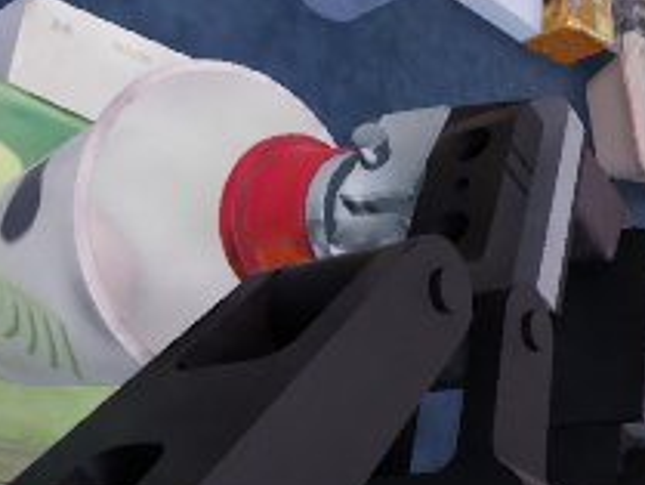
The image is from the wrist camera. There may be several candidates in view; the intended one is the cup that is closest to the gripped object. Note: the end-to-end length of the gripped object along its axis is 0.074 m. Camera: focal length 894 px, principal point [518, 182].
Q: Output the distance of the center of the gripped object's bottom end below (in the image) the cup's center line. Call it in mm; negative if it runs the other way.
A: +1.8
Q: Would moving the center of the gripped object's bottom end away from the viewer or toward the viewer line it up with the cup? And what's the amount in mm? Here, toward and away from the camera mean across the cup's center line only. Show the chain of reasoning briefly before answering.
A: Leading end at [285, 220], cup at [243, 225]
Gap along the axis ≈ 7.4 mm
Pushed straight in, it lands at [263, 227]
Its miss has a component of 18.8 px away from the viewer
Scale that way ≈ 3.69 px/mm
Offset = 18.8 / 3.69 = 5.1 mm
So: 5.1 mm toward
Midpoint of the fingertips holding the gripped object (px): [562, 218]
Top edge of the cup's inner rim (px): [193, 72]
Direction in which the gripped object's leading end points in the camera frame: [-0.83, 0.07, 0.56]
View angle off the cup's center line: 39°
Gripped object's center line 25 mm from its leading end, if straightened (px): [367, 195]
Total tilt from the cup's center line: 9°
